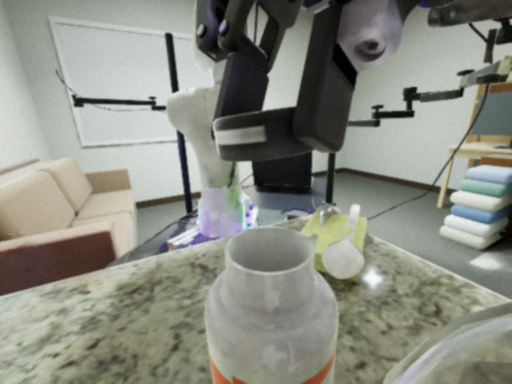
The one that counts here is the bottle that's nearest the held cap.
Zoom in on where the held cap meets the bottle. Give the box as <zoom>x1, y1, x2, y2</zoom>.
<zoom>130, 70, 390, 330</zoom>
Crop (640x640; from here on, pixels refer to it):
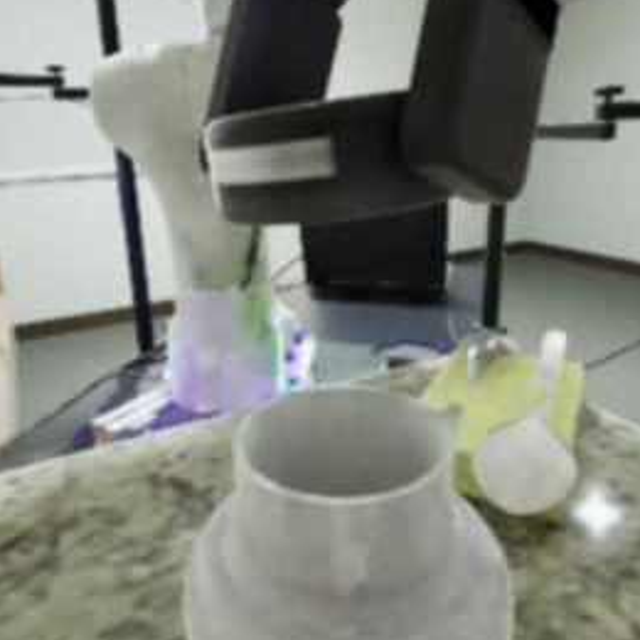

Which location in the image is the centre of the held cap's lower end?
[343, 198]

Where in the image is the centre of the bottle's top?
[341, 433]

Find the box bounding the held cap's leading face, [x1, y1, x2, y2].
[219, 177, 472, 227]

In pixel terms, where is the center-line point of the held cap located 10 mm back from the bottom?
[335, 134]

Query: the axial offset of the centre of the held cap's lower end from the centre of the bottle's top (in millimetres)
31.3 mm

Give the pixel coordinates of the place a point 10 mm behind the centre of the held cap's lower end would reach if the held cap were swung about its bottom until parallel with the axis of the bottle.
[342, 133]

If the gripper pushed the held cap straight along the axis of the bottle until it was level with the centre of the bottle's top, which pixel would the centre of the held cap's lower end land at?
[346, 375]

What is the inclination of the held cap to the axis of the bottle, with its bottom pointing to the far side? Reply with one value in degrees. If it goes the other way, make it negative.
+1

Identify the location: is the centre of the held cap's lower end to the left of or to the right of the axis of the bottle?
right

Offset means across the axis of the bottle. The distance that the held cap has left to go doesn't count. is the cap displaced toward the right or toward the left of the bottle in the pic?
toward the right

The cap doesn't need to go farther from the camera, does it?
No, it doesn't.

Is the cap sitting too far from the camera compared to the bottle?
Yes

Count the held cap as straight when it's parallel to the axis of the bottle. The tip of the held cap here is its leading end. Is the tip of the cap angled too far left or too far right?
Too far right

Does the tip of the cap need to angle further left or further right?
Further left
